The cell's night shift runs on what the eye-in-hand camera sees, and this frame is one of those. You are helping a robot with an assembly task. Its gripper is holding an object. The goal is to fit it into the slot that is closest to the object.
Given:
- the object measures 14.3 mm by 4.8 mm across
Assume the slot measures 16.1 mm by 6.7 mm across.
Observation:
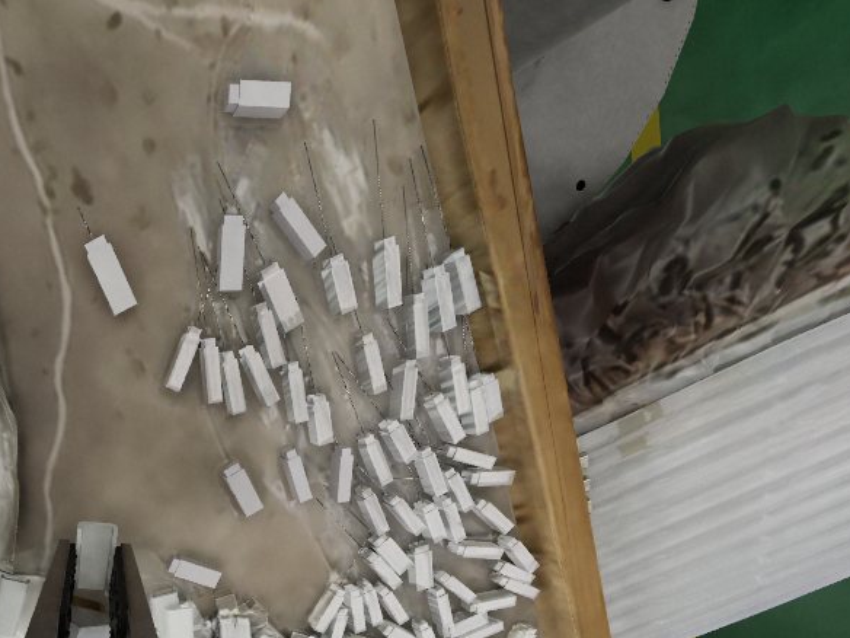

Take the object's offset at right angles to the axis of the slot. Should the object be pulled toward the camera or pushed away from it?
pulled
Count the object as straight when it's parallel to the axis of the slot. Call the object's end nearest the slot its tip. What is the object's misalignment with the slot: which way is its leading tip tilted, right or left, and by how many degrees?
Right, 10 degrees
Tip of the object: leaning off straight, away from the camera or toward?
Away
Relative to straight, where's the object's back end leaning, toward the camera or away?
It's leaning toward the camera.
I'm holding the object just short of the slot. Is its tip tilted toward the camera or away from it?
Away from the camera.
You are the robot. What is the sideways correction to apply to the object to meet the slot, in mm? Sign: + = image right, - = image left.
-2.3 mm
